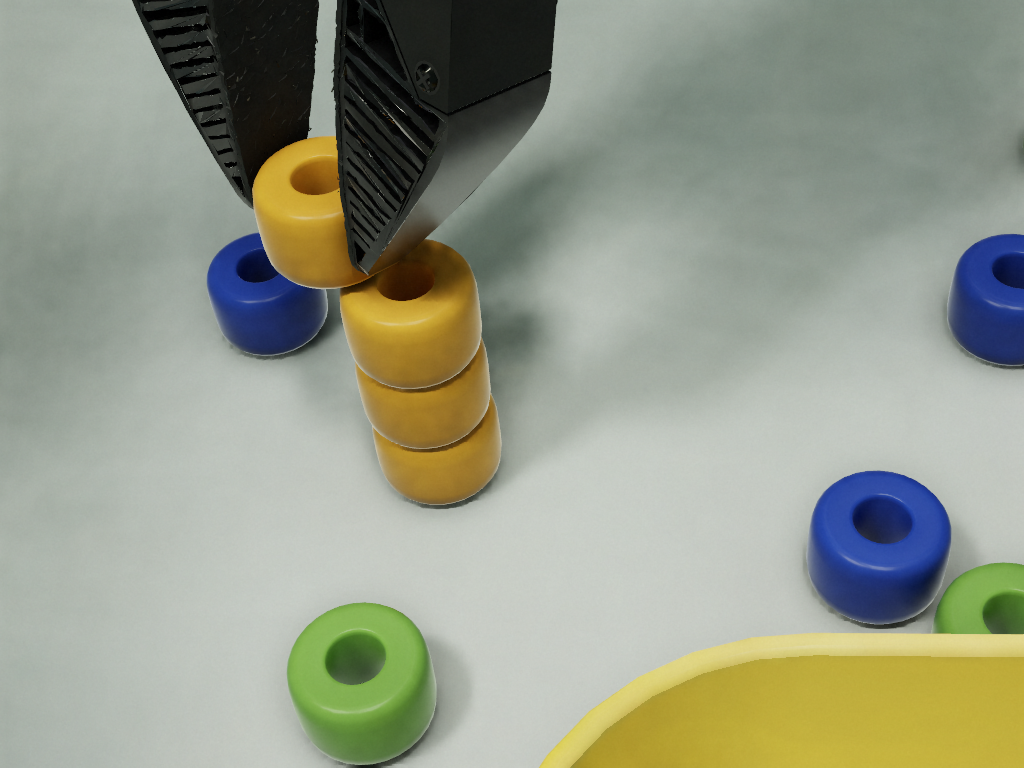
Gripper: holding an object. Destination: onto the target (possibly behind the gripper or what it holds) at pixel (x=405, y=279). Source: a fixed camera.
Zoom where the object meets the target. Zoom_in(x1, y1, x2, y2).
zoom_in(220, 20, 650, 450)
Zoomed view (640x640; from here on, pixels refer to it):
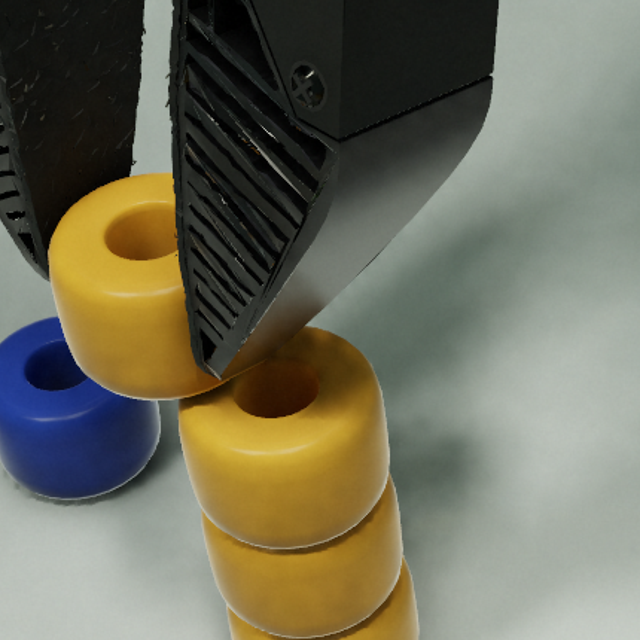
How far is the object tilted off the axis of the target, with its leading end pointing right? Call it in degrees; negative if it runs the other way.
-0.2
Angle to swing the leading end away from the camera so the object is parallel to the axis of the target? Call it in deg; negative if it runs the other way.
+0.6
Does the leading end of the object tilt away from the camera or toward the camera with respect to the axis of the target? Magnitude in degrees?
toward, 0.6 degrees
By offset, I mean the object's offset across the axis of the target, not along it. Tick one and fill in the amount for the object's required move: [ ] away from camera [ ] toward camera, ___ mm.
Toward camera, 12 mm
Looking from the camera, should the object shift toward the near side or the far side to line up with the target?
Near side
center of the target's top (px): (275, 385)
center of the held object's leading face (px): (172, 339)
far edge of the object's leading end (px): (161, 277)
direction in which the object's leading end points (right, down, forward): [0.07, 0.68, 0.73]
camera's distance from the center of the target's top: 29.9 cm
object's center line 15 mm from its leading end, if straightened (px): (153, 255)
